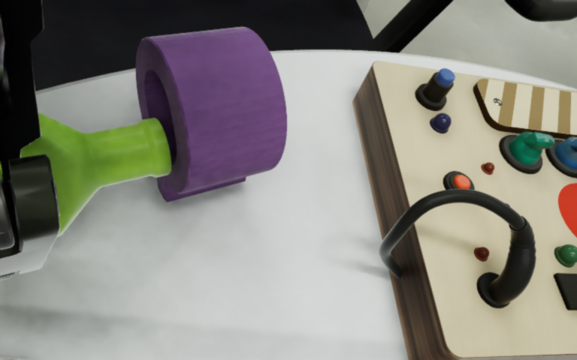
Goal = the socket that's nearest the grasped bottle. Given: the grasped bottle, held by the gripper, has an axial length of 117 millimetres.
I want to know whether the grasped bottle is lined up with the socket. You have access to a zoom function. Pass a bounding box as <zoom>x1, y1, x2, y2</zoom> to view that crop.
<zoom>30, 0, 300, 270</zoom>
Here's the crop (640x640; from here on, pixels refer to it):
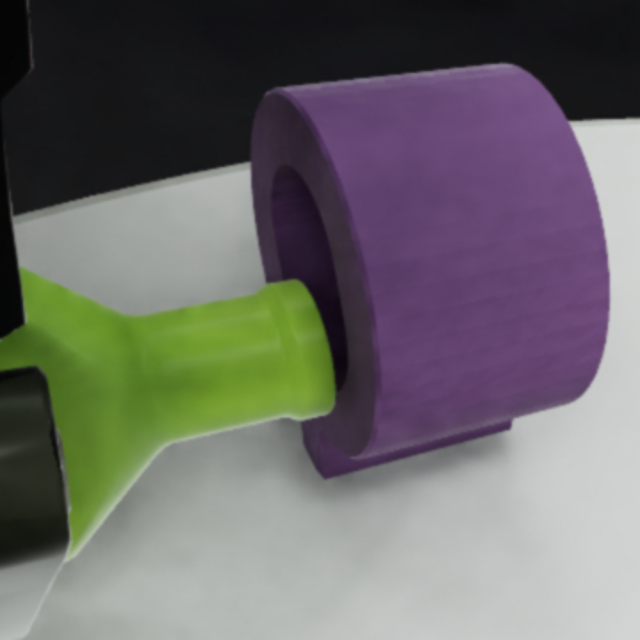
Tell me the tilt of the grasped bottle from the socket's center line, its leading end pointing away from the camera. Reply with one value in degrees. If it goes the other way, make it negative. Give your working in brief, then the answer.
If it were straight, the grasped bottle would be seen about 76° from end-on
It's seen about 77° from end-on
Its tail end leans 77 - 76 = 1° away from the camera, so its leading end points toward the camera
Answer: -1
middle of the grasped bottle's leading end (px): x=313, y=346
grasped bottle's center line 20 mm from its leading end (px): x=177, y=376
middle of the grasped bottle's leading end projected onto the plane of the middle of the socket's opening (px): x=325, y=344
